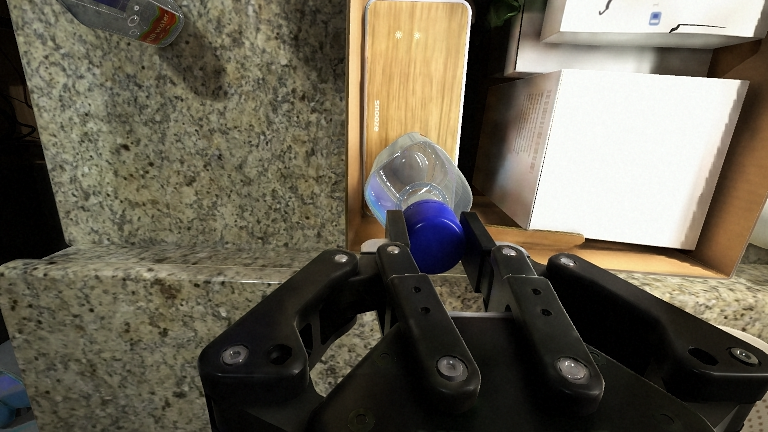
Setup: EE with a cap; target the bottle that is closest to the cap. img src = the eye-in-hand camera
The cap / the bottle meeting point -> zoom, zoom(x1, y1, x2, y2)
zoom(370, 170, 480, 280)
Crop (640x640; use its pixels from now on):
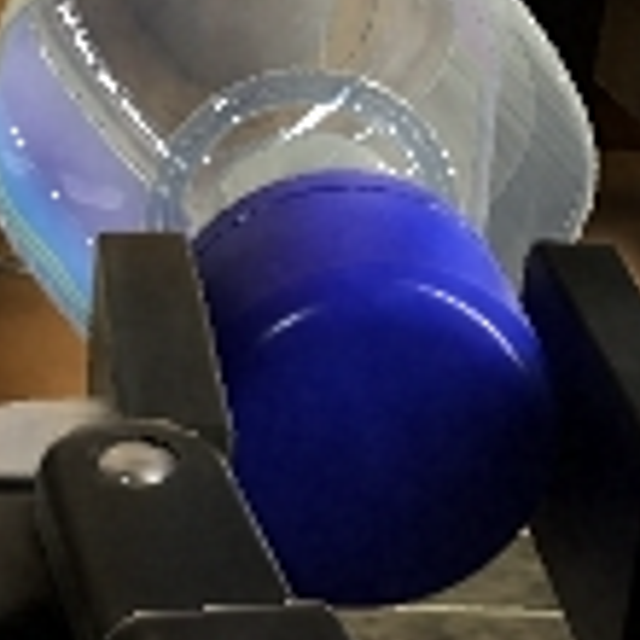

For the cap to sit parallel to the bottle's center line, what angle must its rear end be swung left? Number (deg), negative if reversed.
1

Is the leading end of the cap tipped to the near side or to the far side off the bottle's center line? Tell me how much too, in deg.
8° to the near side

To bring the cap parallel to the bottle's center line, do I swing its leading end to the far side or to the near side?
far side
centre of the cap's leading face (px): [330, 334]
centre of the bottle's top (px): [320, 285]
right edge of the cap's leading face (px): [503, 282]
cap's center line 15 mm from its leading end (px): [359, 416]
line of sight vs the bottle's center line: 18°
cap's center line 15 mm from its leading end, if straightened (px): [347, 394]
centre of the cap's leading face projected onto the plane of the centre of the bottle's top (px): [315, 286]
